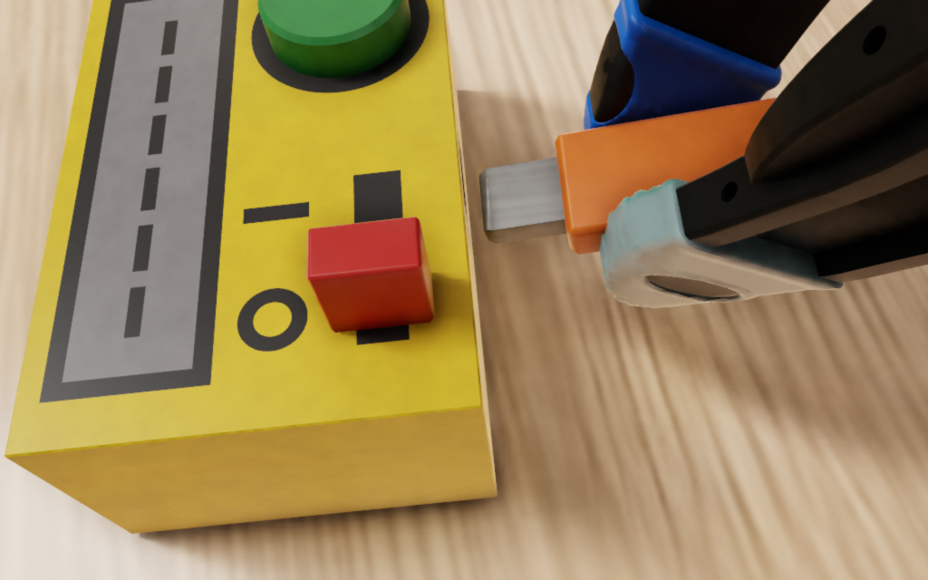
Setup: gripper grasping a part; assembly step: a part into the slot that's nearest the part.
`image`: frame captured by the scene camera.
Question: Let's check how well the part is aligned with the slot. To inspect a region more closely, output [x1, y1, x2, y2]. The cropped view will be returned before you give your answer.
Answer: [370, 40, 760, 430]
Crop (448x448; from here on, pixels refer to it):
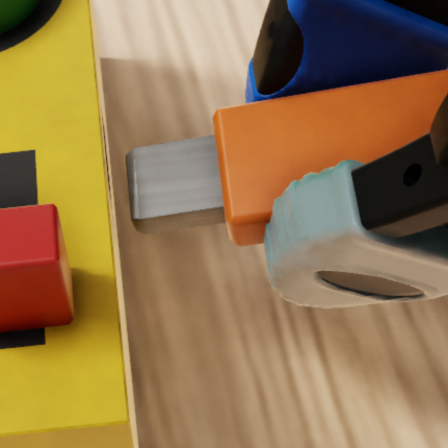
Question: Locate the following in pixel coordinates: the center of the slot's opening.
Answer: [106, 156]
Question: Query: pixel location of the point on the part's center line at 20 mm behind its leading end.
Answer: [260, 172]
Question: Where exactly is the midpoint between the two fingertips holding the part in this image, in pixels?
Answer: [285, 211]
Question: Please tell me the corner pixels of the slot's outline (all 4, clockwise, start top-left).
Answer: [100, 106], [104, 135], [111, 207], [107, 179]
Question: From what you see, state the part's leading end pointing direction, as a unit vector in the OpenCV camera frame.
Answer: [-0.98, 0.14, 0.16]
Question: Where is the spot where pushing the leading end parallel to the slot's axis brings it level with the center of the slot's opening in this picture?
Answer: [109, 195]
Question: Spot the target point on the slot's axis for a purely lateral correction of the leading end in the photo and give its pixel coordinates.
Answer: [125, 154]
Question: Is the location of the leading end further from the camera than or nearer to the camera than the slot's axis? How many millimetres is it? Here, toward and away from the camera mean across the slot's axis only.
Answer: Hard to tell from this view: probably between 25 mm nearer and 3 mm further. I'd look again from closer, or from another side.
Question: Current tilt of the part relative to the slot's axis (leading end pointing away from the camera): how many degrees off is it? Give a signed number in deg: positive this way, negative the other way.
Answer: 7
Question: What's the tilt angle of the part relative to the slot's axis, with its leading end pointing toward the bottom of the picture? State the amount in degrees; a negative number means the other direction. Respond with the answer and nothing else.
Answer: 3
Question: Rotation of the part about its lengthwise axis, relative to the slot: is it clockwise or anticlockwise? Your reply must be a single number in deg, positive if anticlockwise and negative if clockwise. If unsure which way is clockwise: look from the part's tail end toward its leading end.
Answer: 8
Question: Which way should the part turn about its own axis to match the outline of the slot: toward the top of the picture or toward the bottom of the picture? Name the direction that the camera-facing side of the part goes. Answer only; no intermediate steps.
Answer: Up
